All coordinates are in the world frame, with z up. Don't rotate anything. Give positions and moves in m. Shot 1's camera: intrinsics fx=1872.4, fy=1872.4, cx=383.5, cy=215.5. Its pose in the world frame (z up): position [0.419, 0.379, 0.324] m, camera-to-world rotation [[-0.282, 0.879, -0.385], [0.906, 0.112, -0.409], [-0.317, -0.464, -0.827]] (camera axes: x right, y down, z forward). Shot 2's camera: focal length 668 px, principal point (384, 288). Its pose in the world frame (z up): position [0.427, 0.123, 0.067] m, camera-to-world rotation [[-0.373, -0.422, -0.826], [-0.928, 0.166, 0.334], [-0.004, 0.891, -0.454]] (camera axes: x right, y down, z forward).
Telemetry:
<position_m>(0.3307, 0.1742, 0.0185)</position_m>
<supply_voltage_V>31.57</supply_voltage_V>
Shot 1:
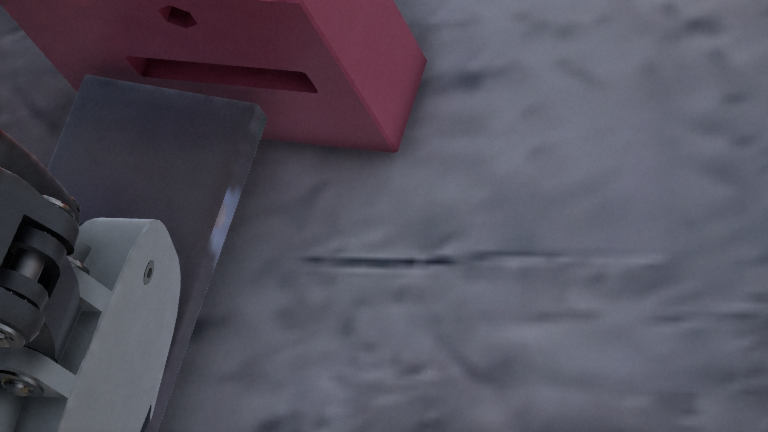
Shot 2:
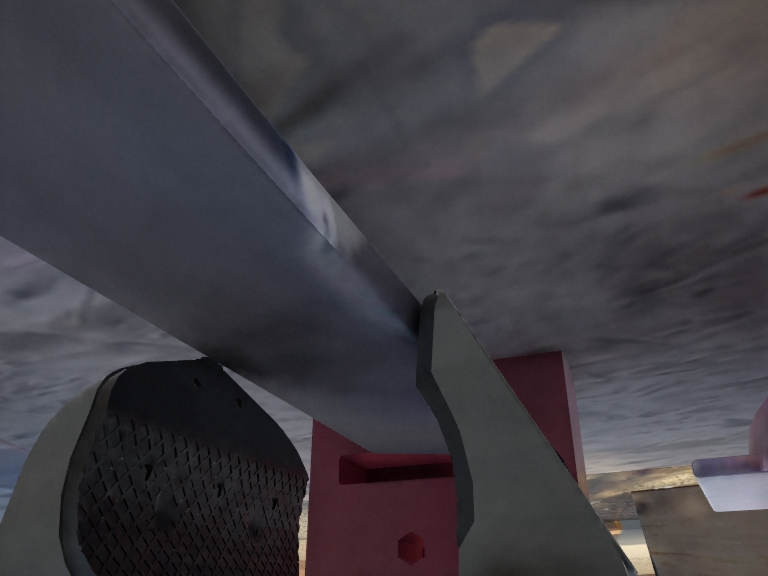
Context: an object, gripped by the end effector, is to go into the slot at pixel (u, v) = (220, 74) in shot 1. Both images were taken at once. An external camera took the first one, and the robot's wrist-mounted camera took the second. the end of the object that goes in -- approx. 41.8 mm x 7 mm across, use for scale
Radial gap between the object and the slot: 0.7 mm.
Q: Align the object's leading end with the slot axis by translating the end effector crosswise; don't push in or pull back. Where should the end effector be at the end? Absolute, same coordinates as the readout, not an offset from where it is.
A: (0.3307, 0.1857, 0.0228)
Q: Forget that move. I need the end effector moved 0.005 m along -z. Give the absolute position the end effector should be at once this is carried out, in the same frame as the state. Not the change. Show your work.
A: Now at (0.3307, 0.1742, 0.0185)
Move by (0.0000, 0.0000, -0.0050)
x: 0.3307 + 0.0000 = 0.3307
y: 0.1742 + 0.0000 = 0.1742
z: 0.0185 - 0.0050 = 0.0135
Answer: (0.3307, 0.1742, 0.0135)
